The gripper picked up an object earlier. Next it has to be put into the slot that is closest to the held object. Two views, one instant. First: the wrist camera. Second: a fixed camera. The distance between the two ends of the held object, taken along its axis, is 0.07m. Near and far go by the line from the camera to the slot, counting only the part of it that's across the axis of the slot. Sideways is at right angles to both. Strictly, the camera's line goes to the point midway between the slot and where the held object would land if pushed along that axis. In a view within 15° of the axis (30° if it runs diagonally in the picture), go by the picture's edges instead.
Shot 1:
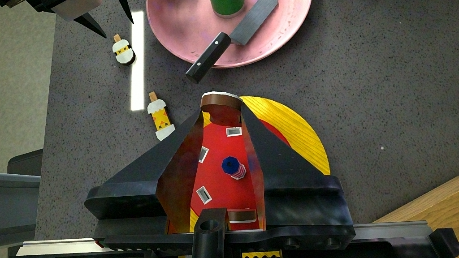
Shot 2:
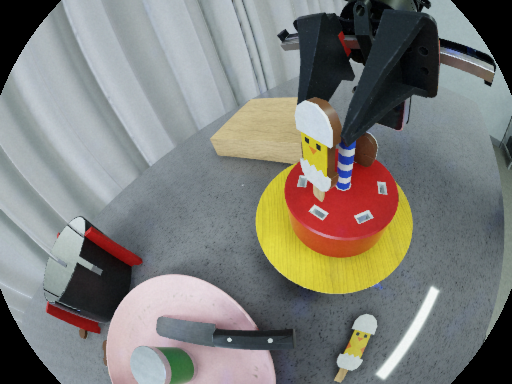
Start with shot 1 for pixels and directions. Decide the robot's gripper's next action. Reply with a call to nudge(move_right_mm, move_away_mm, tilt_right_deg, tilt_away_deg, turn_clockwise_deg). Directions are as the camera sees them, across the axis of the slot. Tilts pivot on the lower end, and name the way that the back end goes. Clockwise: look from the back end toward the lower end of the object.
nudge(0.0, -0.4, 0, 2, -12)
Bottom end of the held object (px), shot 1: [231, 126]
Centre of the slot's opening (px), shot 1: [234, 131]
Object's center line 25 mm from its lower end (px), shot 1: [228, 118]
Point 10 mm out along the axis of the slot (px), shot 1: [232, 128]
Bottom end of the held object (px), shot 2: [318, 198]
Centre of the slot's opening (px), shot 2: [318, 212]
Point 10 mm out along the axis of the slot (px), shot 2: [318, 204]
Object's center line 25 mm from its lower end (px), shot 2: [318, 172]
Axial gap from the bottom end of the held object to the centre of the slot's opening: 18 mm
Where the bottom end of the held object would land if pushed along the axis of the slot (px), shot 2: [318, 212]
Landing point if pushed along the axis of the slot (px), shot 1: [233, 131]
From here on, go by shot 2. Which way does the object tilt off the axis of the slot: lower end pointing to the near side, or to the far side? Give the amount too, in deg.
2° to the near side
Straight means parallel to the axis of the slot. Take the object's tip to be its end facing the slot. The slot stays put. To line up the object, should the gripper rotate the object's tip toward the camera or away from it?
Rotate the tip 2° away from the camera.
